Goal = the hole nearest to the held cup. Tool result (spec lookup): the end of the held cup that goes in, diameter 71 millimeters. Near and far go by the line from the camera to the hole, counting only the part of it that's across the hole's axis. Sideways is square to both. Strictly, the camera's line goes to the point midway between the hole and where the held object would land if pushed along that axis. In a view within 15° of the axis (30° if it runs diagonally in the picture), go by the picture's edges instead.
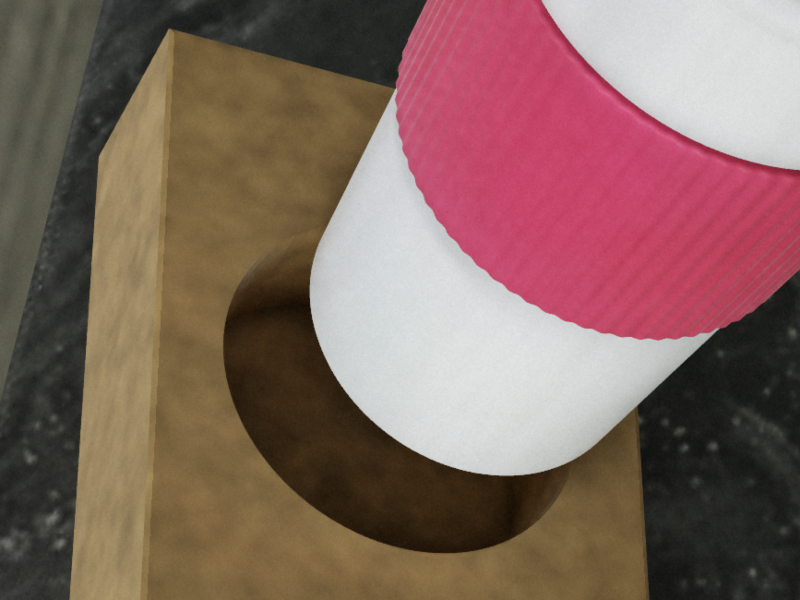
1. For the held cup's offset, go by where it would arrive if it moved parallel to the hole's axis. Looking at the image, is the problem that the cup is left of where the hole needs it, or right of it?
It's right of it.

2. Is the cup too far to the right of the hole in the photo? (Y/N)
Y

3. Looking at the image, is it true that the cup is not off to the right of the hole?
No

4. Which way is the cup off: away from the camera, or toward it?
away

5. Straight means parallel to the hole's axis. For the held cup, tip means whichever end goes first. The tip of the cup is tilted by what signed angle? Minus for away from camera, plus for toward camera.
-3°

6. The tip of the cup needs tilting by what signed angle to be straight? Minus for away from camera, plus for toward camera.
+3°

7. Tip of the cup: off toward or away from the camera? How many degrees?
Away, 3°
